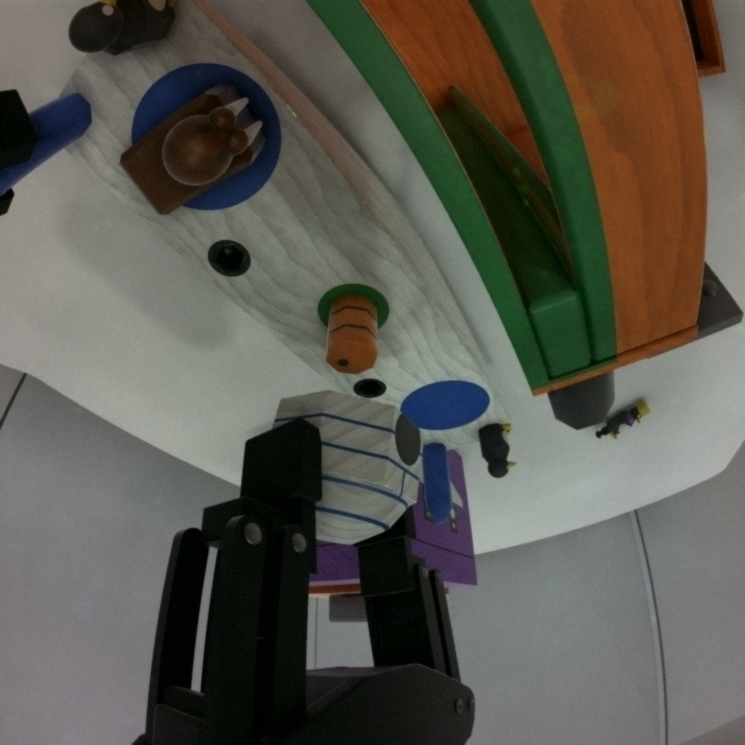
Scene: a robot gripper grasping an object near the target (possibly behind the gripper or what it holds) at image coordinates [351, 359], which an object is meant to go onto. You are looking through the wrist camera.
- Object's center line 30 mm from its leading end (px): x=327, y=536
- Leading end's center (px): x=348, y=427
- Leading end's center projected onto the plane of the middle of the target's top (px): x=350, y=366
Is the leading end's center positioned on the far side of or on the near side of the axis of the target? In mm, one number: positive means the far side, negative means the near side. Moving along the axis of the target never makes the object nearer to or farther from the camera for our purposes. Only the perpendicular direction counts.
3.5
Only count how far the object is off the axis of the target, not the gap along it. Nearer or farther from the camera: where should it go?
nearer
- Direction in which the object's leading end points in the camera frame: [0.15, -0.84, 0.52]
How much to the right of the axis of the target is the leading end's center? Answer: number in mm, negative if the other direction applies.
-0.3
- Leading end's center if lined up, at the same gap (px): x=350, y=420
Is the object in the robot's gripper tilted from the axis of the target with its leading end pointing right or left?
Right
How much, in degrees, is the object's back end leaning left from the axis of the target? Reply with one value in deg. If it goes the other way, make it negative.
9
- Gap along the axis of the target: 21.1 mm
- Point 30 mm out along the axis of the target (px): x=349, y=450
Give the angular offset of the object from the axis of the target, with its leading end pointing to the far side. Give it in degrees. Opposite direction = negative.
-7
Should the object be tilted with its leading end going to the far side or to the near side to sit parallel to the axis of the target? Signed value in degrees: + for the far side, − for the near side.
7
